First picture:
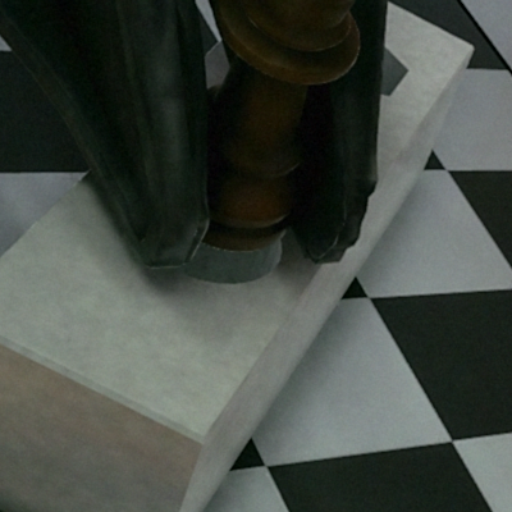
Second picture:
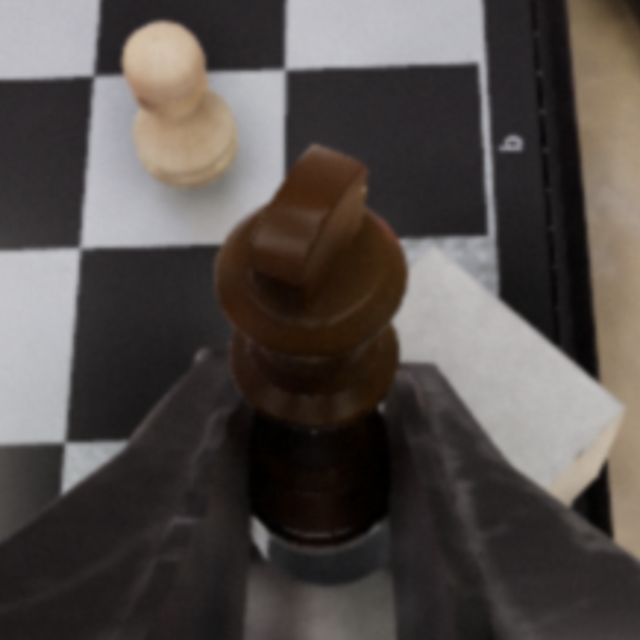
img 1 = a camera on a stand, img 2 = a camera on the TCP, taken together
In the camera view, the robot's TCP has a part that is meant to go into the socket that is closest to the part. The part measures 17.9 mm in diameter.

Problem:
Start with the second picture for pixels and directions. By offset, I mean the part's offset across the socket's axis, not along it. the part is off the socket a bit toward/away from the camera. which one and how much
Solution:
away, 0.7 mm
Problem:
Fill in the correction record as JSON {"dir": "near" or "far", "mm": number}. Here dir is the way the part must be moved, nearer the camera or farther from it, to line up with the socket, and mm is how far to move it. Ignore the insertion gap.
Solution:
{"dir": "near", "mm": 0.7}
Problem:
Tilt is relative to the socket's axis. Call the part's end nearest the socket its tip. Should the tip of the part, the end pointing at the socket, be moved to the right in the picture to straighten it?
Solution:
Yes
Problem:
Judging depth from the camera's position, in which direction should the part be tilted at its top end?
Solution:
Toward the camera's position
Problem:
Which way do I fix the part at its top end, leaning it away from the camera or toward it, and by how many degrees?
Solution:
Toward the camera, 8°
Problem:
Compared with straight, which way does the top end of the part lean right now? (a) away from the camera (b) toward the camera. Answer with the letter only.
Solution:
a
